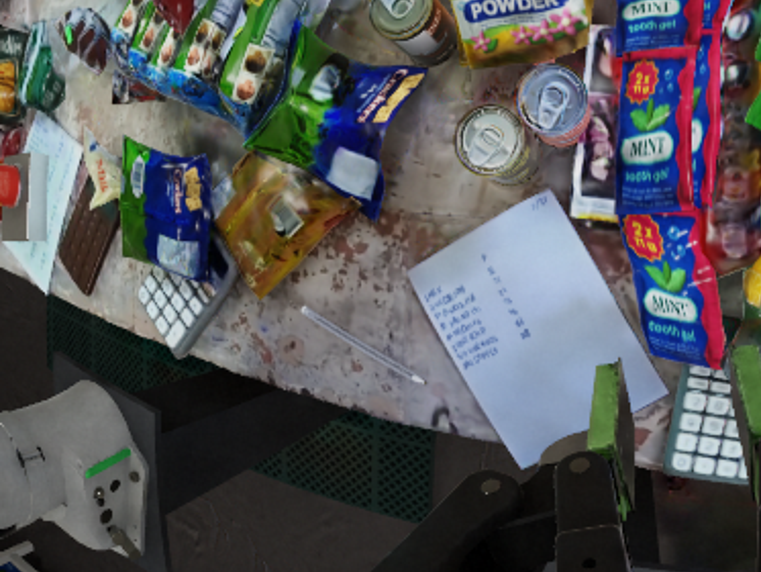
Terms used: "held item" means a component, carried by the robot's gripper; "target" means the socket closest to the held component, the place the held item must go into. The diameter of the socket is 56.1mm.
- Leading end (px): (12, 186)
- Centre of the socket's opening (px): (15, 184)
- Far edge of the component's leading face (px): (4, 185)
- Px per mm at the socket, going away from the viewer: 0.3
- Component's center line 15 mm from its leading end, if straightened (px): (4, 185)
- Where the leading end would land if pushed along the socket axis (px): (15, 186)
